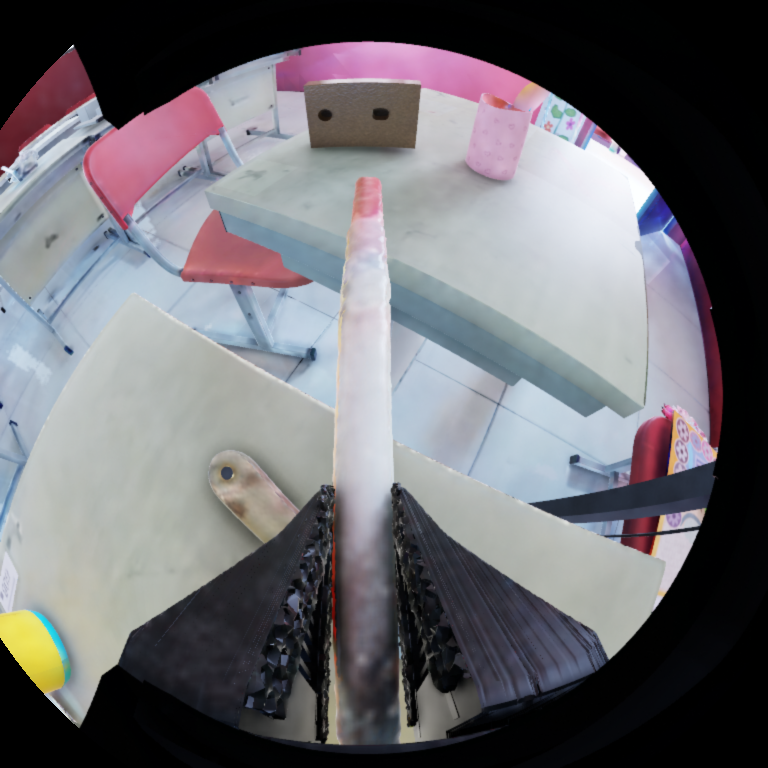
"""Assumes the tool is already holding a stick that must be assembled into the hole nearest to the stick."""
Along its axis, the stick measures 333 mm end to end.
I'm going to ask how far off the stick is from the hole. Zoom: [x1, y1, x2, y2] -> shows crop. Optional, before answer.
[280, 70, 500, 290]
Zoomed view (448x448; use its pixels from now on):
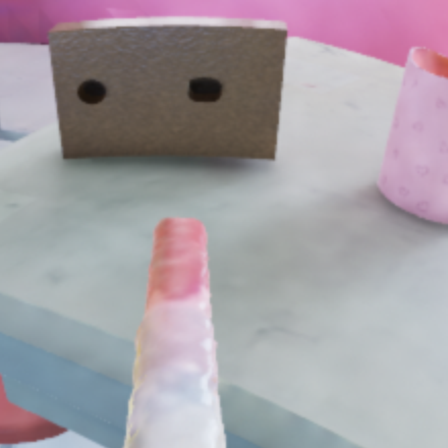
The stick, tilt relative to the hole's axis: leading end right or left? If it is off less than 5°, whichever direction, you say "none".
none
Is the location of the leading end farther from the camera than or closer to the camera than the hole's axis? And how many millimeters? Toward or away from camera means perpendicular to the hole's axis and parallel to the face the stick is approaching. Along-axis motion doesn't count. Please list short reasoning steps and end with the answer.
Leading end at (180, 235), hole at (204, 90)
Gap along the axis ≈ 184.2 mm
Pushed straight in, it lands at (203, 90)
Its miss has a component of 0.2 px farther from the camera
Scale that way ≈ 1.48 px/mm
Offset = 0.2 / 1.48 = 0.1 mm
Final answer: farther, 0.1 mm
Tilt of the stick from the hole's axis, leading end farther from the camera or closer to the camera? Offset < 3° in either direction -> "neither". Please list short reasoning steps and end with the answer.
If it were straight, the stick would be seen about 31° from end-on
It's seen about 24° from end-on
Its rear end leans 31 - 24 = 7° closer to the camera, so its leading end points farther from the camera
Final answer: farther
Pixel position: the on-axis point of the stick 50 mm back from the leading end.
(177, 300)
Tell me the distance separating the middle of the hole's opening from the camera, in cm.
41.8 cm
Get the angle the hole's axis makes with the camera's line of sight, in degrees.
18°
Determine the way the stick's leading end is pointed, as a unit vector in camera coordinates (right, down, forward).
[-0.02, -0.87, 0.50]
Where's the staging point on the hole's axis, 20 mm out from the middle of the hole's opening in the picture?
(202, 99)
